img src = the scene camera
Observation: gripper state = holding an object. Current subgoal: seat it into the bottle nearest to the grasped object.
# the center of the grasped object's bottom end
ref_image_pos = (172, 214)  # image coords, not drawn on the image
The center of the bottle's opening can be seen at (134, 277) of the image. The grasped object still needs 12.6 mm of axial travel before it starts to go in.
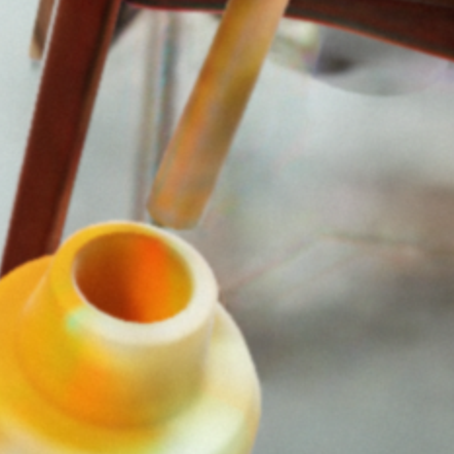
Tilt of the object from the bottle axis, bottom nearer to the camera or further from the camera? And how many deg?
0 degrees
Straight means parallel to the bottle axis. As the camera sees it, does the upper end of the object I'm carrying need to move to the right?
No
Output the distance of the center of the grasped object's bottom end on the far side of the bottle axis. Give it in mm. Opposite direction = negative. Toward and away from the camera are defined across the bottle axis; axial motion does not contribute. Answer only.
-0.6
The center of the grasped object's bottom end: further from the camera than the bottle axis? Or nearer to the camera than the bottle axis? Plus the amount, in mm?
Nearer, 0.6 mm
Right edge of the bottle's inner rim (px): (193, 296)
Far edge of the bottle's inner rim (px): (147, 236)
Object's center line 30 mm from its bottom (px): (243, 18)
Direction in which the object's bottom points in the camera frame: [-0.12, 0.67, 0.74]
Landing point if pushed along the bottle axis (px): (150, 286)
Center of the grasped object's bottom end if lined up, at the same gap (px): (156, 205)
